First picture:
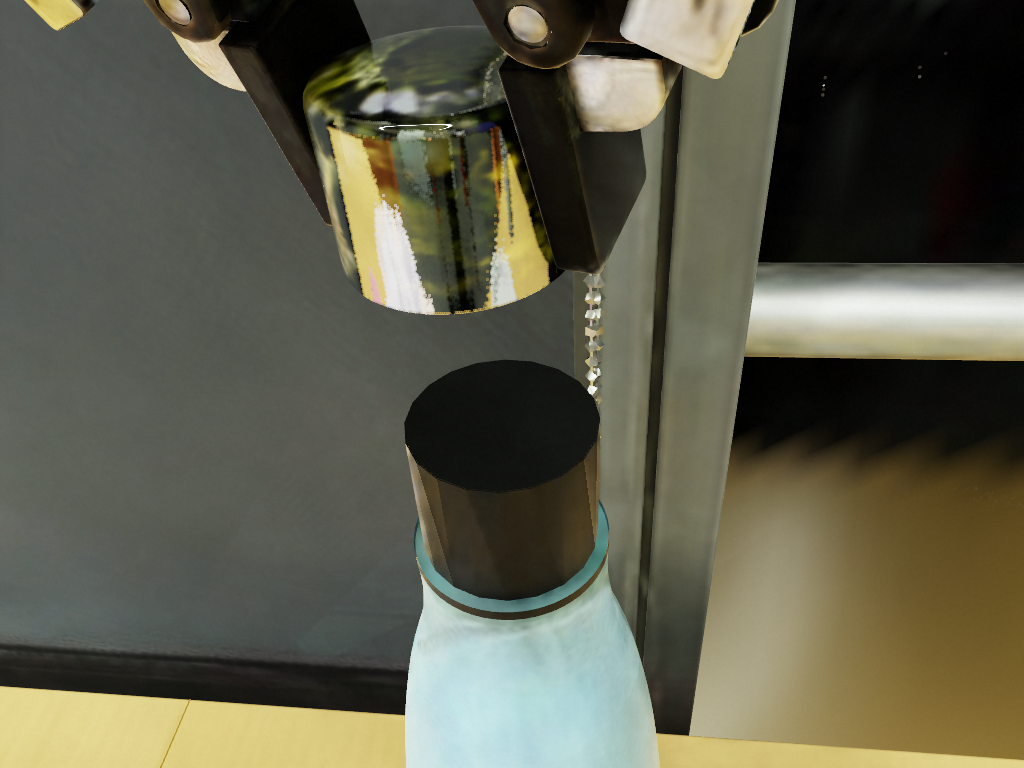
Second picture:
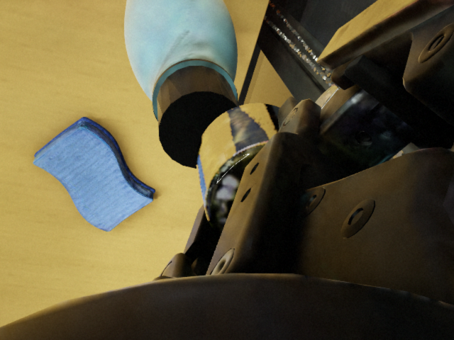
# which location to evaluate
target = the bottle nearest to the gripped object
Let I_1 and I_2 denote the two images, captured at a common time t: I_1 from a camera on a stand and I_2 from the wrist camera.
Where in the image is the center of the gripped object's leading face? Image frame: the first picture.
(460, 248)
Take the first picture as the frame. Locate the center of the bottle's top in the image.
(501, 419)
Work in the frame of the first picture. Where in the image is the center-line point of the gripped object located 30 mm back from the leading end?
(437, 65)
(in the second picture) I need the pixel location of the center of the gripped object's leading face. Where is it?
(252, 155)
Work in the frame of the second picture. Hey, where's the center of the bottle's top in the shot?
(202, 131)
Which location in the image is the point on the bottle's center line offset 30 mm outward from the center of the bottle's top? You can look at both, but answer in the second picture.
(211, 171)
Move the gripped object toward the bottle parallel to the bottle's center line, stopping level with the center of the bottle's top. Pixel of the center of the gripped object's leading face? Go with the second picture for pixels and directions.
(239, 123)
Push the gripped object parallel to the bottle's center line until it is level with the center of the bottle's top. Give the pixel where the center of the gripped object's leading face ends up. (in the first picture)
(474, 369)
